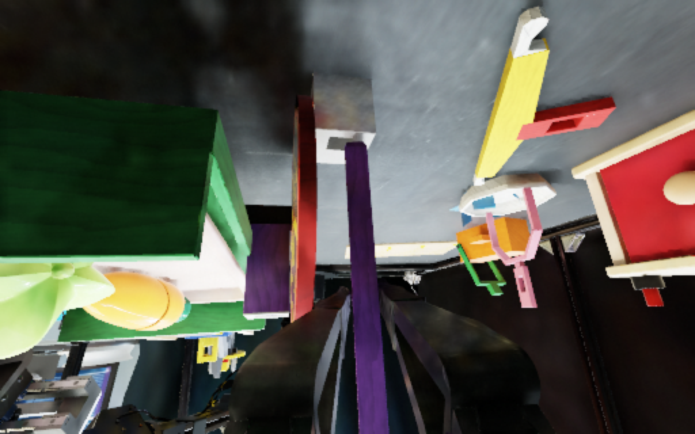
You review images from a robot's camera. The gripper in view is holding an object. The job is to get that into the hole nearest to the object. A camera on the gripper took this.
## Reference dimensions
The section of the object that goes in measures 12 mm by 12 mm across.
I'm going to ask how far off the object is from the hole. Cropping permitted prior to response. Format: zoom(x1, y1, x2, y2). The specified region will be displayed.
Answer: zoom(270, 80, 410, 220)
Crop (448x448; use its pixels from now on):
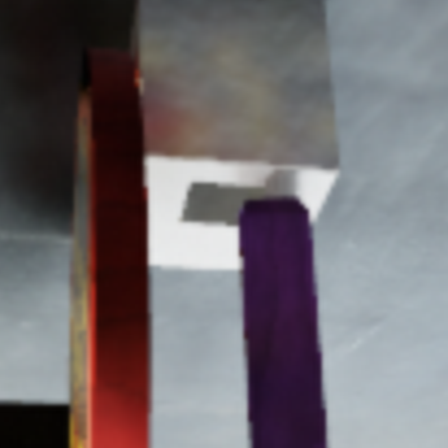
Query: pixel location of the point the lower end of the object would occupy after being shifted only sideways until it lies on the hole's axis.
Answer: (222, 220)
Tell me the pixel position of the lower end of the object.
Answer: (272, 210)
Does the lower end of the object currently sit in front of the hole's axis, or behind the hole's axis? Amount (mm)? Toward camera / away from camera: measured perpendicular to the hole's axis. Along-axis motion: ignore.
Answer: 2.2 mm in front
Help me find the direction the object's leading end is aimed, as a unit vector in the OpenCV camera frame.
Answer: [-0.05, -0.96, 0.26]
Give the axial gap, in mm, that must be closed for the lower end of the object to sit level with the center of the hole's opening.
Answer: 3.0 mm
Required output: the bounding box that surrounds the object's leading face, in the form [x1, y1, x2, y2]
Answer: [242, 193, 303, 226]
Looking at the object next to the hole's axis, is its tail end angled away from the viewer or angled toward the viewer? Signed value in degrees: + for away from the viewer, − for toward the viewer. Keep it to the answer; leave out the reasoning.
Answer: 2
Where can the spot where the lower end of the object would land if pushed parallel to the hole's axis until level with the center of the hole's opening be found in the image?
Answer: (271, 195)
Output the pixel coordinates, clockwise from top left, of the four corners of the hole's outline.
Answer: (190, 180), (267, 186), (250, 227), (179, 222)
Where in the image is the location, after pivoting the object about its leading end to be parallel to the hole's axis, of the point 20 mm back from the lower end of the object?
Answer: (279, 316)
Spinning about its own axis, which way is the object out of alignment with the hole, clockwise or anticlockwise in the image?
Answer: It's out anticlockwise.
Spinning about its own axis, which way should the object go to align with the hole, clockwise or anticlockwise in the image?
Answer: It should go clockwise.
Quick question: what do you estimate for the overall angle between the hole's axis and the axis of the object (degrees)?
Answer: 2
